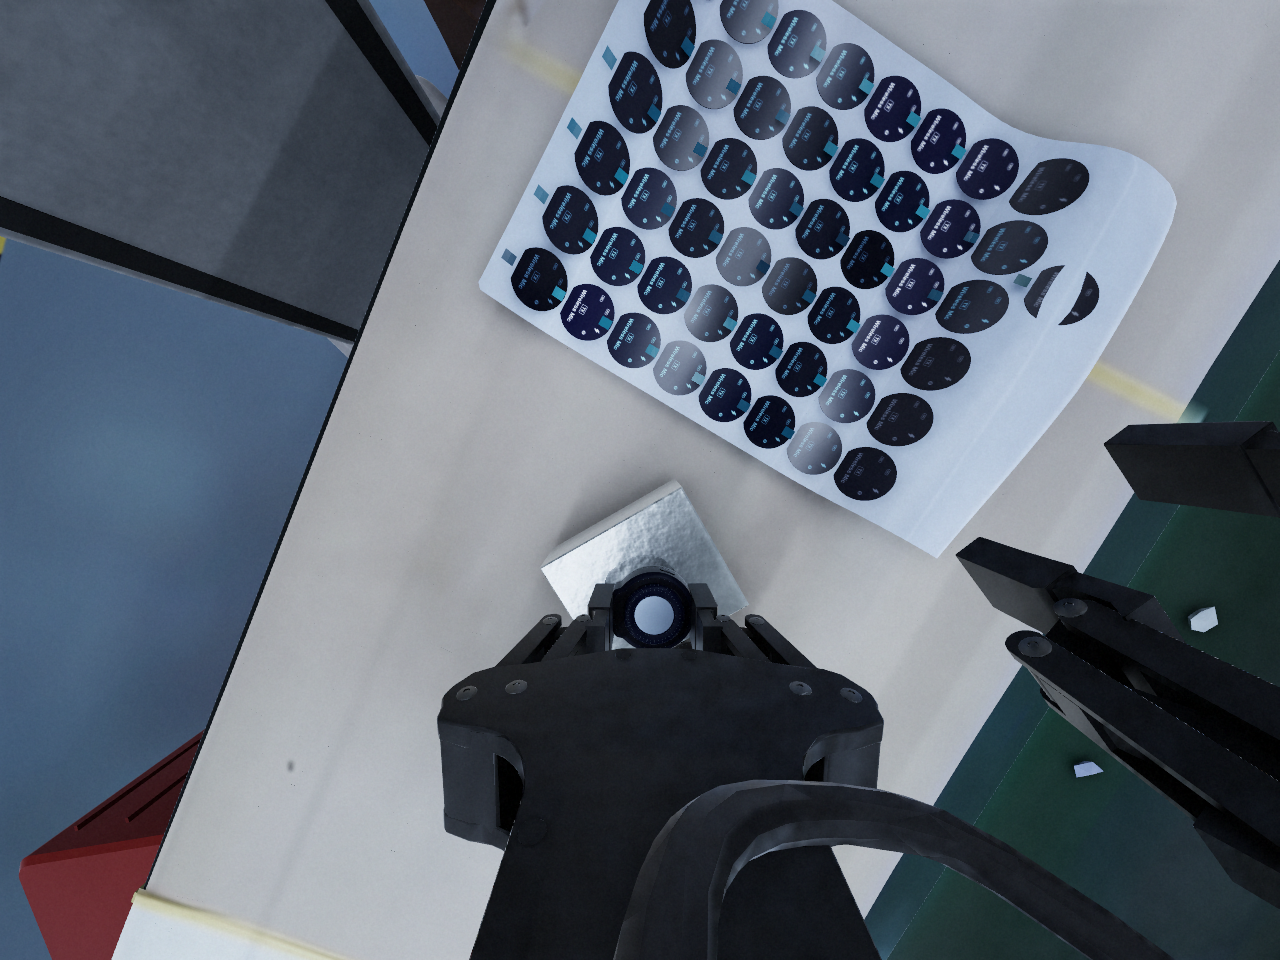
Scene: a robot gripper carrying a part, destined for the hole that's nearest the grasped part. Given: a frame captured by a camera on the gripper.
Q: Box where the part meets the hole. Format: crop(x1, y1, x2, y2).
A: crop(580, 520, 730, 670)
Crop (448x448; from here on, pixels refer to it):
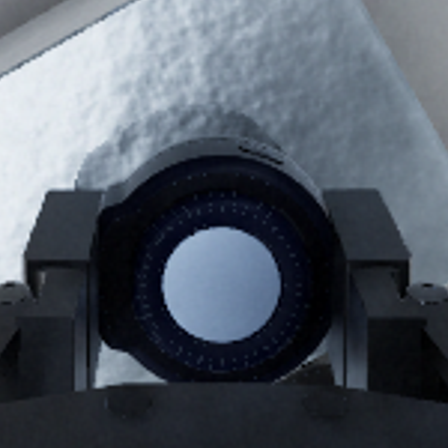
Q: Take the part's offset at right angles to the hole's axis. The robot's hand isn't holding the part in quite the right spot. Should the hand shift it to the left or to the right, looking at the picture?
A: It should shift it to the left.
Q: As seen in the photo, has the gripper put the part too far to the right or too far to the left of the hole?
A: It has put it too far to the right.
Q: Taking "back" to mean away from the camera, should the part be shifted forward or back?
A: back
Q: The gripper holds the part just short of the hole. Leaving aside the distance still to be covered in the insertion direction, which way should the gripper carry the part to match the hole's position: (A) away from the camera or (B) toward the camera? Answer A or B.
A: A
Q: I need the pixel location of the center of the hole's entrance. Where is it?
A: (186, 211)
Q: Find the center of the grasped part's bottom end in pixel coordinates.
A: (211, 246)
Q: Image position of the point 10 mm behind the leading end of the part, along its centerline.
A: (213, 278)
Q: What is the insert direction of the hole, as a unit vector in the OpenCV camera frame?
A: [-0.02, -0.12, 0.99]
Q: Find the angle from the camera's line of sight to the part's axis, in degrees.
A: 21 deg
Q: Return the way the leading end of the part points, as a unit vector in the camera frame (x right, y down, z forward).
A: [0.00, -0.06, 1.00]
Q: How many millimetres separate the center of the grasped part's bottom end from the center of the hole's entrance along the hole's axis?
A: 19.5 mm
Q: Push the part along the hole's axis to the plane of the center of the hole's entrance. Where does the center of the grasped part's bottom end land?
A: (205, 188)
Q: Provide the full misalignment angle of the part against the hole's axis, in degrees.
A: 4 deg
